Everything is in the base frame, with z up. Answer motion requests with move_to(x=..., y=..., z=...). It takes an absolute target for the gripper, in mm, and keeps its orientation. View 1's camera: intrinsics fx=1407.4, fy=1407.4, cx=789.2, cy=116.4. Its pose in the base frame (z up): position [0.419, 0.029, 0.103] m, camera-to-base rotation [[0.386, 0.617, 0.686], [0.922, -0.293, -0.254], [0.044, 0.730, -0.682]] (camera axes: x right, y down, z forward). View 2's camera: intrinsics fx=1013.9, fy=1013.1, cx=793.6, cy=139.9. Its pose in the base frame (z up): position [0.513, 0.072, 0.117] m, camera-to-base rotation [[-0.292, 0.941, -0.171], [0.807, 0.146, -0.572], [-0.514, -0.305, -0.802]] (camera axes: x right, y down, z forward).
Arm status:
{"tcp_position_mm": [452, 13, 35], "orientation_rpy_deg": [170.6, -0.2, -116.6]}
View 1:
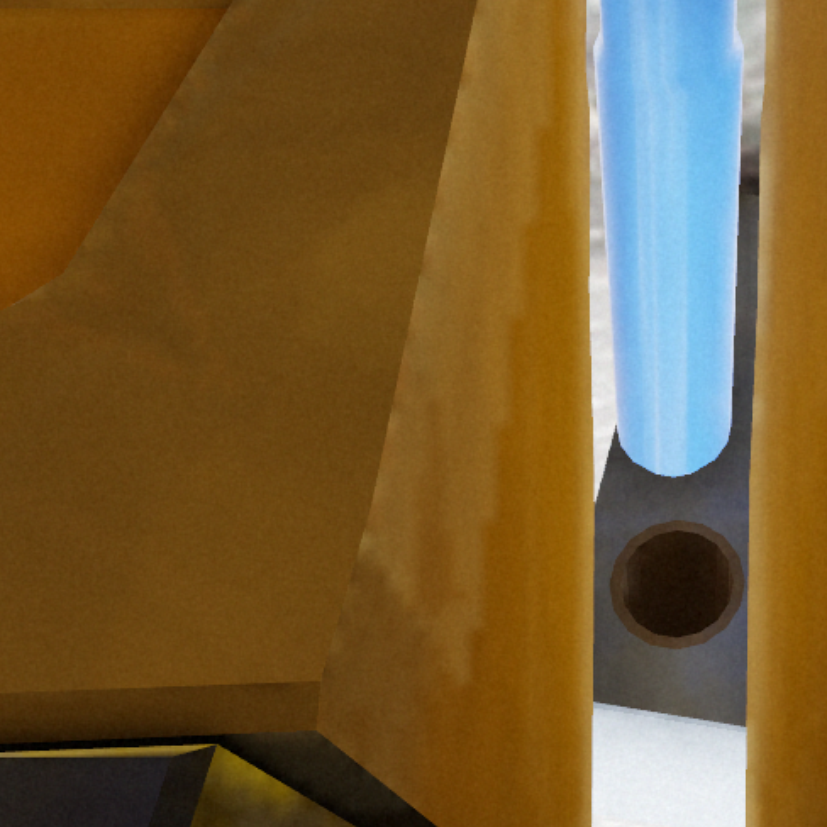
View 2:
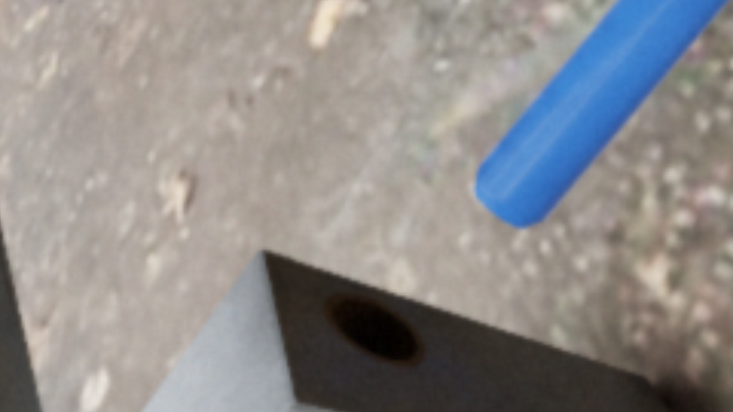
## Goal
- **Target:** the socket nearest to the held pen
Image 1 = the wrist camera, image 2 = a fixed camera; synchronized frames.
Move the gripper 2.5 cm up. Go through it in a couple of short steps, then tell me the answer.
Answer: Now at [452, 13, 35]
Move by [0, 0, 25]
x: 452 + 0 = 452
y: 13 + 0 = 13
z: 35 + 25 = 60
=> move_to(x=452, y=13, z=60)
